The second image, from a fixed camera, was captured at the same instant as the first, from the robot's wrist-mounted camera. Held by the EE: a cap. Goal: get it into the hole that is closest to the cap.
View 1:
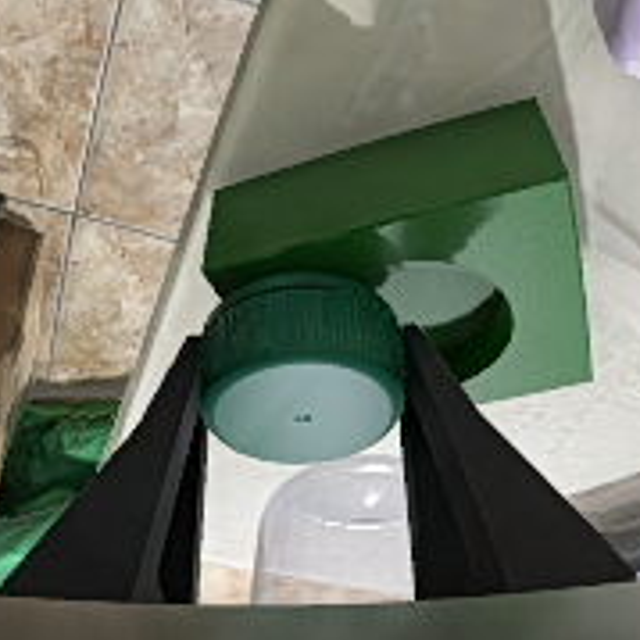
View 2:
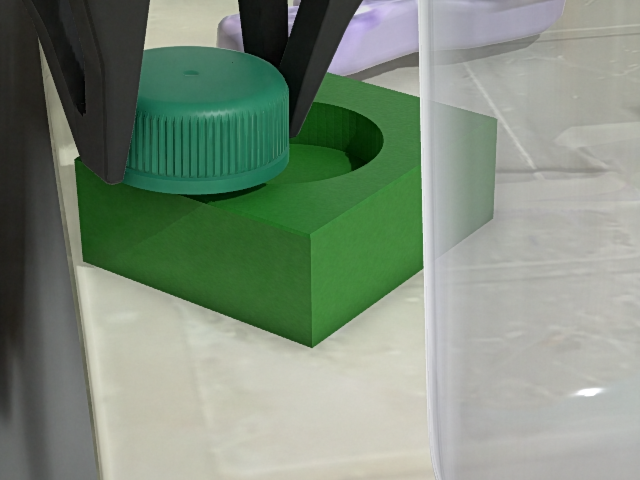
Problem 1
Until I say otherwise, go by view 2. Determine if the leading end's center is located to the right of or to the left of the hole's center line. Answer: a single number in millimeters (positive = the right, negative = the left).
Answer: -20.8
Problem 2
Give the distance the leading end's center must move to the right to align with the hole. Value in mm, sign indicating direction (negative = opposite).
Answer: +20.8
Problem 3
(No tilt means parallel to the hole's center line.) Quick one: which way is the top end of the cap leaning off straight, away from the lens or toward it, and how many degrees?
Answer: Away from the lens, 2°
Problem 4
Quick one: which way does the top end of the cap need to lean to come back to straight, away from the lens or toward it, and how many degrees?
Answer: Toward the lens, 2°
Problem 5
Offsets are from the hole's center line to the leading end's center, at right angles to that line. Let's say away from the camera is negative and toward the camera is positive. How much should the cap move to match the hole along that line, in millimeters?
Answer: -11.9 mm
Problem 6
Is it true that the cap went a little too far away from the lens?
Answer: No
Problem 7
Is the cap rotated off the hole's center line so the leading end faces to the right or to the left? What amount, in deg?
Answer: 3° left
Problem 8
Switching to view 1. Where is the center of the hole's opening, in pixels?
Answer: (411, 335)
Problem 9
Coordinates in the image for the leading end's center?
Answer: (301, 344)
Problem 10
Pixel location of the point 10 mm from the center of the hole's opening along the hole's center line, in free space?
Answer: (414, 372)
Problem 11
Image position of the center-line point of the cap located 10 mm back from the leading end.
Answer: (303, 381)
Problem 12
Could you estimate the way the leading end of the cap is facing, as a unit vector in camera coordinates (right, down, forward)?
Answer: [0.02, -0.79, 0.61]
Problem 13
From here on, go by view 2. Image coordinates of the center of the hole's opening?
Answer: (284, 140)
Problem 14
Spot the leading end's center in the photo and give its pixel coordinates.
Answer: (191, 154)
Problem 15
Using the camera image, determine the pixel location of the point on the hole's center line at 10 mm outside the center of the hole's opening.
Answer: (283, 99)
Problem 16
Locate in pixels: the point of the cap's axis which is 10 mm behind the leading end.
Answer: (191, 112)
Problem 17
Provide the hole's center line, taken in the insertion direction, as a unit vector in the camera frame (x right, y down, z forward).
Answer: [0.01, 0.88, 0.47]
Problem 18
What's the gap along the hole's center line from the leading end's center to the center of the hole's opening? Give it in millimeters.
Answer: 2.6 mm
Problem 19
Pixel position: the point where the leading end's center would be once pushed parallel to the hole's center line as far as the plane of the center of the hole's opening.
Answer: (192, 165)
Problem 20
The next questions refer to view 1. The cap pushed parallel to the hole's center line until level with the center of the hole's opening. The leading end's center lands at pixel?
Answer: (301, 334)
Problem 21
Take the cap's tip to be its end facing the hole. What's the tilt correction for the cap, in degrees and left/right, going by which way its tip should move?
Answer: 4° right
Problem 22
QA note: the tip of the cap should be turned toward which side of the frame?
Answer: Right
